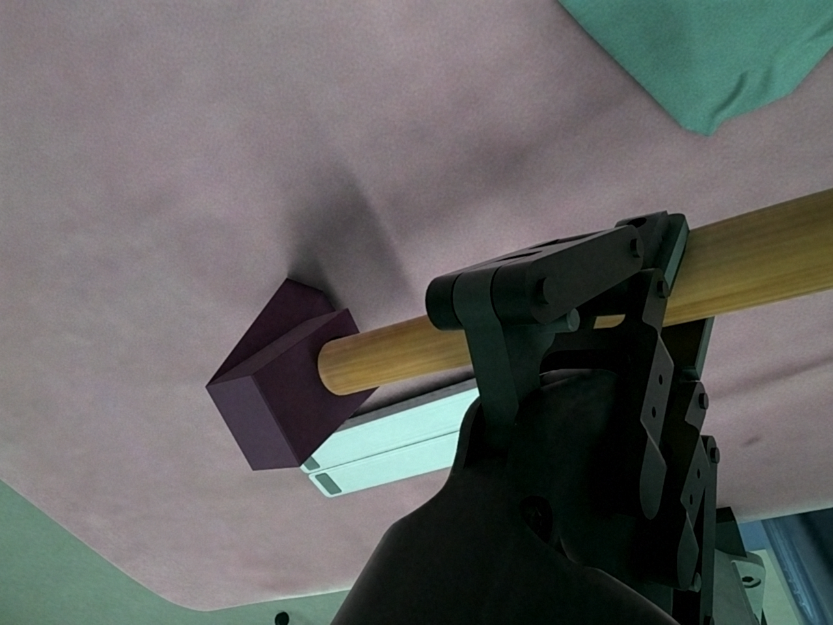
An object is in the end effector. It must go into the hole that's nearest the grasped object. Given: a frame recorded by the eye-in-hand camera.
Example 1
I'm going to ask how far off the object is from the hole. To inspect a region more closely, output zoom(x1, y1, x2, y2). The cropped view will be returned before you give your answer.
zoom(240, 240, 490, 490)
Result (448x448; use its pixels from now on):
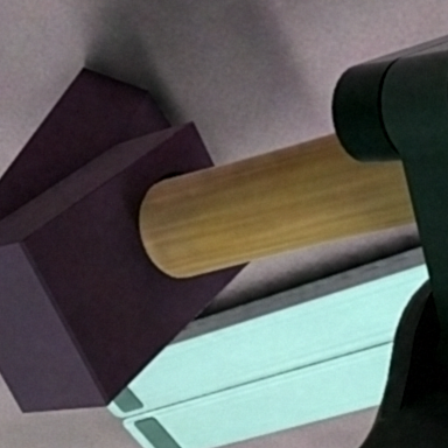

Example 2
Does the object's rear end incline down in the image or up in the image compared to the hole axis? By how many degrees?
1° up

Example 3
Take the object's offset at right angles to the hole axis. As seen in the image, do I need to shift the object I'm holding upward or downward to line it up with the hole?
upward

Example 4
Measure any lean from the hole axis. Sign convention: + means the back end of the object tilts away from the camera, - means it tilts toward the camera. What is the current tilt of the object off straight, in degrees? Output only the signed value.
+4

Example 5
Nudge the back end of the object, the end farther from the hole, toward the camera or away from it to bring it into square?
Toward the camera

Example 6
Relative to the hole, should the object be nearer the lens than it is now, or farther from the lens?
Farther

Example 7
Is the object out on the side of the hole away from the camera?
No

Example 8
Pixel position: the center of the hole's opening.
(184, 218)

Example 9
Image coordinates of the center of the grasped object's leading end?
(171, 229)

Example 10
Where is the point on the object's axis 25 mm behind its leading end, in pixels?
(242, 211)

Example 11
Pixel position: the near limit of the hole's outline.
(149, 226)

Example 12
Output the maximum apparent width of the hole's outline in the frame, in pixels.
98

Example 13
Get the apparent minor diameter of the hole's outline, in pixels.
67

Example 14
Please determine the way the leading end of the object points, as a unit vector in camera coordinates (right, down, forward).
[-0.83, 0.25, 0.50]

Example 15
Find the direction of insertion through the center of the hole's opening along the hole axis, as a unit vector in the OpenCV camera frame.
[-0.80, 0.22, 0.56]

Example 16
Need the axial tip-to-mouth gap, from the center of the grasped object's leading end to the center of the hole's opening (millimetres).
7.3

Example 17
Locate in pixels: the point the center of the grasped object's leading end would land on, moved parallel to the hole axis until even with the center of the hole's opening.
(152, 233)
